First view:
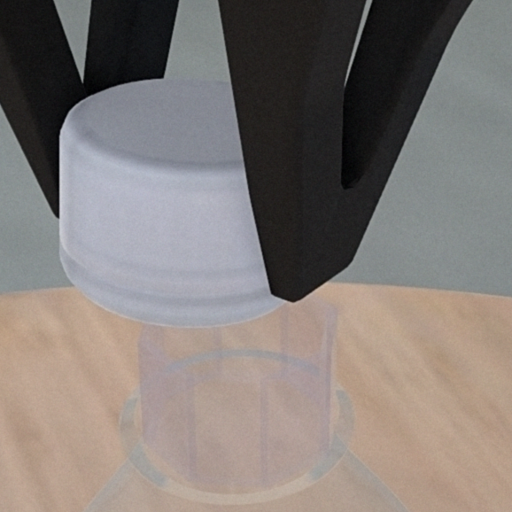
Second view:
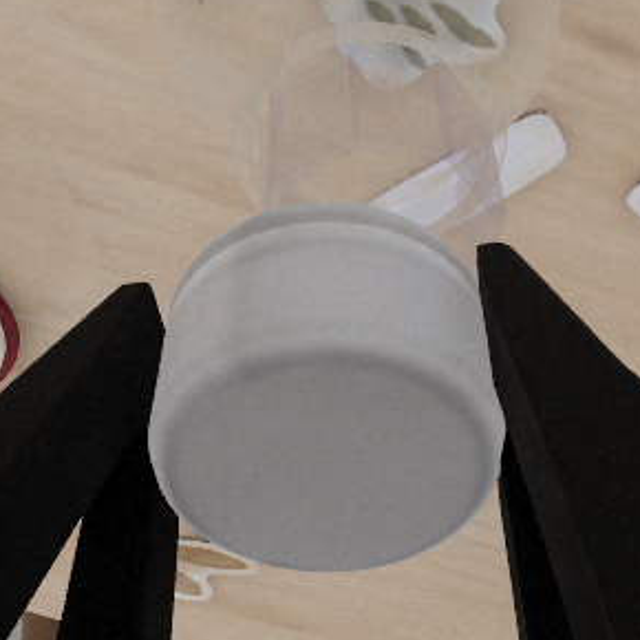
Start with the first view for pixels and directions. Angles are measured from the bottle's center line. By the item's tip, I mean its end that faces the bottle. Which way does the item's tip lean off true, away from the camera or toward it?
Toward
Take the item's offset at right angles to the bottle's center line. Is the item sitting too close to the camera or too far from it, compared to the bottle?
Too far
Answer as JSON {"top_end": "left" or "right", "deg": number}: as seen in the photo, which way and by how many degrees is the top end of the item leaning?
{"top_end": "right", "deg": 4}
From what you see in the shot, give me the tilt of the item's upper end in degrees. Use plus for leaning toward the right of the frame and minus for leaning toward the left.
4°
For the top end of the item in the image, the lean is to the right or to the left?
right
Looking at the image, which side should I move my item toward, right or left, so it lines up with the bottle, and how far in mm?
Right, 6.8 mm
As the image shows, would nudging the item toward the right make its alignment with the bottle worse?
No
